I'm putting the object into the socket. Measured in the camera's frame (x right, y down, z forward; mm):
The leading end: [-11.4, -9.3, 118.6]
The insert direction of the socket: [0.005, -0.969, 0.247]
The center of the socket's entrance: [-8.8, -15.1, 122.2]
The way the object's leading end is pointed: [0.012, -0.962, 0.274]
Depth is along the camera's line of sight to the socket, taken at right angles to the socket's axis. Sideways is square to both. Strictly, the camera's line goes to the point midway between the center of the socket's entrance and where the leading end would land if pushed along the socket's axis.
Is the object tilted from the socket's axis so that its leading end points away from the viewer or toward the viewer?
Away
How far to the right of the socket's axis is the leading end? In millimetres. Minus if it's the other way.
-2.7
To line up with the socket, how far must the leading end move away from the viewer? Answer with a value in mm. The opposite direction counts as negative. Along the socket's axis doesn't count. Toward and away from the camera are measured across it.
+1.8
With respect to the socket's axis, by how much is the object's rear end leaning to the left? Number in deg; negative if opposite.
+1
